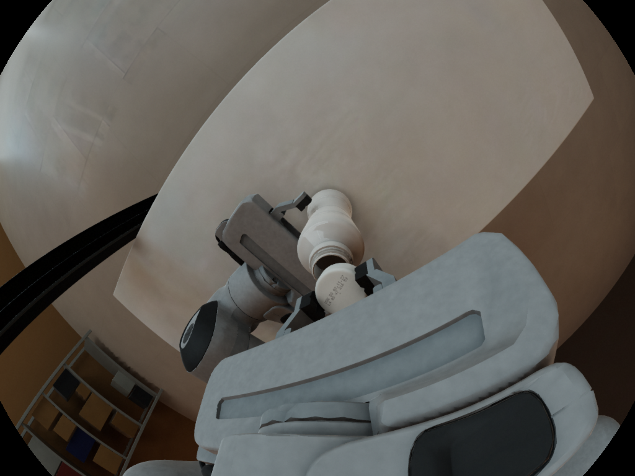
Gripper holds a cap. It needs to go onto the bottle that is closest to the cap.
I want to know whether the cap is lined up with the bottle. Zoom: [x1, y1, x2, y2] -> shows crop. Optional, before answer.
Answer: [280, 220, 380, 320]
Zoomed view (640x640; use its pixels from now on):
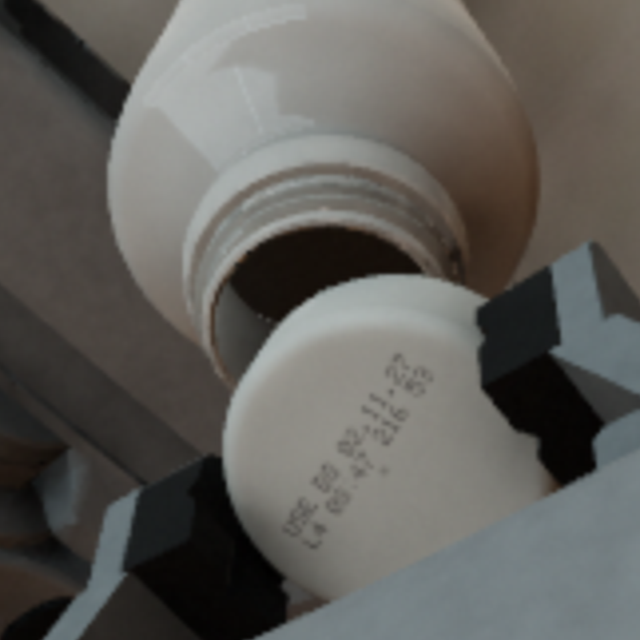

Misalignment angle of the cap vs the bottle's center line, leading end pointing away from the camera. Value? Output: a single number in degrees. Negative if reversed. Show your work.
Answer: Leading end at [405, 429]
10 mm back along its center line: [390, 464]
If it were straight, that would be at [410, 480]
The difference has a component of 15.0 px towards the camera
At about 7.13 px/mm, that's 15.0 / 7.13 = 2.1 mm
Its rear end leans asin(2.1 / 10) = 12° that way, so its leading end points away from the camera
=> 12

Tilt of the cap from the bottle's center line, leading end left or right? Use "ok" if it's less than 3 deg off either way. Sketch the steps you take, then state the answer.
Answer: Leading end at [405, 429]
10 mm back along its center line: [390, 464]
If it were straight, that would be at [410, 480]
The difference has a component of 19.0 px left
At about 8.95 px/mm, that's 19.0 / 8.95 = 2.1 mm
Its rear end leans asin(2.1 / 10) = 12° that way, so its leading end points right
=> Right
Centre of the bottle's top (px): [327, 329]
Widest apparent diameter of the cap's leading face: 326 px
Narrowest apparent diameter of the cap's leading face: 295 px
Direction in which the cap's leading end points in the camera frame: [0.26, -0.20, 0.94]
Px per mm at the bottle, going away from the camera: 6.5
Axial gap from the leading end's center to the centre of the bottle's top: 24.8 mm
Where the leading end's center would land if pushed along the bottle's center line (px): [394, 321]
